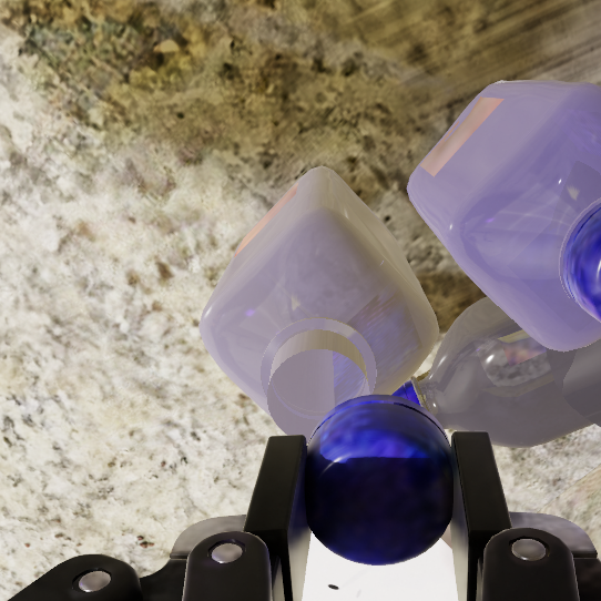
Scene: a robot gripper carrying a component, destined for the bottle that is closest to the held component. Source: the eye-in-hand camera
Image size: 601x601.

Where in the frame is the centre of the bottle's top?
[318, 398]
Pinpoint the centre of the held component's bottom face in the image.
[378, 460]
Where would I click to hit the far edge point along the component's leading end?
[382, 520]
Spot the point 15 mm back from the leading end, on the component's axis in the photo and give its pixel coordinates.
[377, 497]
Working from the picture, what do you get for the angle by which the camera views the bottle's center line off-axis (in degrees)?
23°
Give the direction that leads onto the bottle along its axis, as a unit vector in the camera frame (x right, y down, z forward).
[0.00, -0.48, 0.88]
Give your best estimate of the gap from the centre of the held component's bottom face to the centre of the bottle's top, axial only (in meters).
0.033 m
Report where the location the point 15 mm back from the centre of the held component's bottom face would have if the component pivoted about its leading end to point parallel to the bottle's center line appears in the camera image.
[384, 496]
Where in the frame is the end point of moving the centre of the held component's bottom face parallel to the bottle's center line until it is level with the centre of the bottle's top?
[368, 399]
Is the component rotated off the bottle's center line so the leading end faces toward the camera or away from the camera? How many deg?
Toward, 1°
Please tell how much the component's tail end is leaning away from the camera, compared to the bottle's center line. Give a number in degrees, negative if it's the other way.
1
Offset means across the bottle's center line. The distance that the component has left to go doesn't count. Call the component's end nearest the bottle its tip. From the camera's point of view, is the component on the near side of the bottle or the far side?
The far side.
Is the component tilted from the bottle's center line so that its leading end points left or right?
Right
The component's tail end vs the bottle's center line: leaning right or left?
Left
